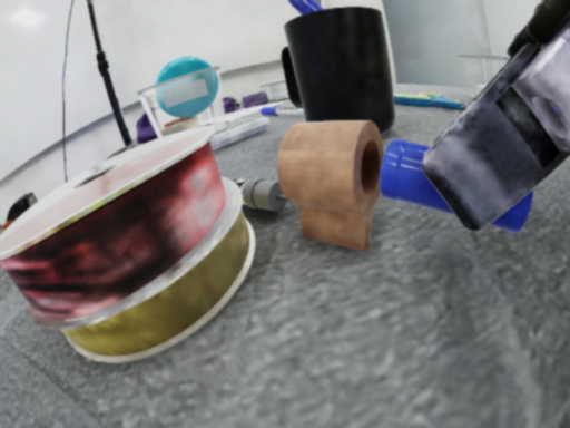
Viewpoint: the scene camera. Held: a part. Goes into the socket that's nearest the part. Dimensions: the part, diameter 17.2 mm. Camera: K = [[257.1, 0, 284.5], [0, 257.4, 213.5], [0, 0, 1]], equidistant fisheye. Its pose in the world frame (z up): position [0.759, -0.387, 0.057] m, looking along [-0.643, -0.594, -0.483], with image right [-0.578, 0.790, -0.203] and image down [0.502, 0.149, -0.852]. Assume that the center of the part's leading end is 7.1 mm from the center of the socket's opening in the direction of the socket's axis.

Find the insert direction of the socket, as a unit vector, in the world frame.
[0.00, -1.00, 0.00]

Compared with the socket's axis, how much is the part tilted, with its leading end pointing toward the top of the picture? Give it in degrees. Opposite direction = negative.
7

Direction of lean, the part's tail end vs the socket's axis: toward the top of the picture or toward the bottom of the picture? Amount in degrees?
7 degrees down

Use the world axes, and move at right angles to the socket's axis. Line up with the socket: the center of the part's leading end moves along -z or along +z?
-z

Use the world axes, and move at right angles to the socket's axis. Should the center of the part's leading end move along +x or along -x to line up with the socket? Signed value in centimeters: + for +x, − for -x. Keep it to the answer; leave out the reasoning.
-0.5

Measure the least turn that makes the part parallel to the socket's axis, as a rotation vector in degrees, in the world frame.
[7, 0, 2]

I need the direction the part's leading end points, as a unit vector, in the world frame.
[-0.03, -0.99, 0.12]

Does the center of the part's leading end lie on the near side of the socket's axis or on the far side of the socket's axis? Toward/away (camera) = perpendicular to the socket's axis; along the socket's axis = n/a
Near side
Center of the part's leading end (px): (388, 167)
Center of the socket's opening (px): (371, 168)
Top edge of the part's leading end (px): (393, 138)
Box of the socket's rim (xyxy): [361, 139, 379, 196]
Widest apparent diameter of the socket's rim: 57 px
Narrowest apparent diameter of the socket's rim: 18 px
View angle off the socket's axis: 71 degrees
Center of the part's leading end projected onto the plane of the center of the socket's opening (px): (365, 165)
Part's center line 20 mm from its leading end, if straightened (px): (457, 175)
